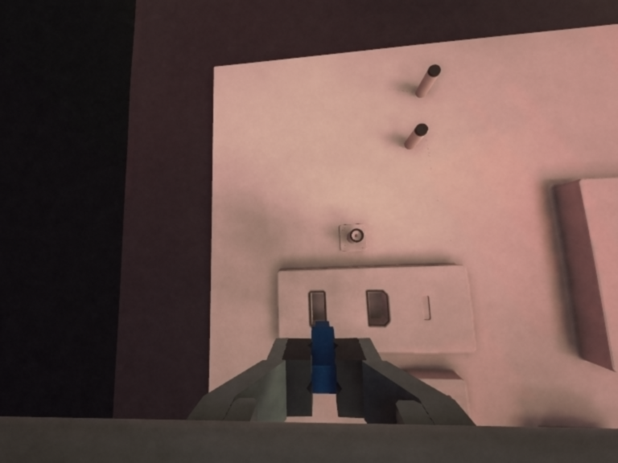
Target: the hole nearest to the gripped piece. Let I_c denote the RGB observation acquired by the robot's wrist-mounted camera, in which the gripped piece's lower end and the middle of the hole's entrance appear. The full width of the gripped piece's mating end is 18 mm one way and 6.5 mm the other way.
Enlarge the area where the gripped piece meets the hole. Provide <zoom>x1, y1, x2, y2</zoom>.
<zoom>240, 250, 400, 410</zoom>
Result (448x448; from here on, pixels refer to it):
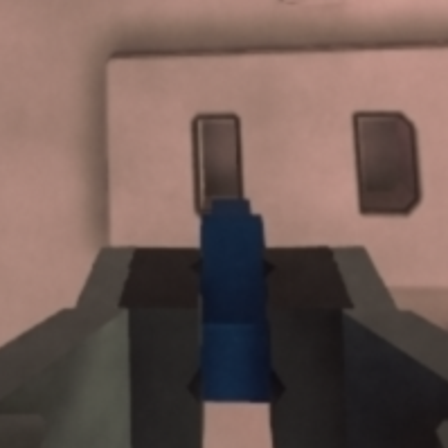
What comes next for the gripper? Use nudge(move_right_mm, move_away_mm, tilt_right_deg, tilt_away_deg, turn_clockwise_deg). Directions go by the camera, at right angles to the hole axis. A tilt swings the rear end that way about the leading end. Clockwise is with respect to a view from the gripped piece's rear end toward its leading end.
nudge(-3.8, -5.3, -2, -4, 0)
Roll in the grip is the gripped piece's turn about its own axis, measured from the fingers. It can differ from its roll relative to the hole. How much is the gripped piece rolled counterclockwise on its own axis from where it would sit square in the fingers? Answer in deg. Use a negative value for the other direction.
1
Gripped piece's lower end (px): [233, 251]
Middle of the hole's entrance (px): [218, 165]
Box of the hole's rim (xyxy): [197, 118, 239, 212]
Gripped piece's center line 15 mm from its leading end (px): [235, 306]
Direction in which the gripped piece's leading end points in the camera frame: [0.05, 0.02, 1.00]
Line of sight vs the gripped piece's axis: 27 degrees
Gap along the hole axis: 30.2 mm
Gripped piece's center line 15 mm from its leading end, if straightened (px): [232, 298]
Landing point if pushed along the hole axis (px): [233, 191]
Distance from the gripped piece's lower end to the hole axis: 6.5 mm
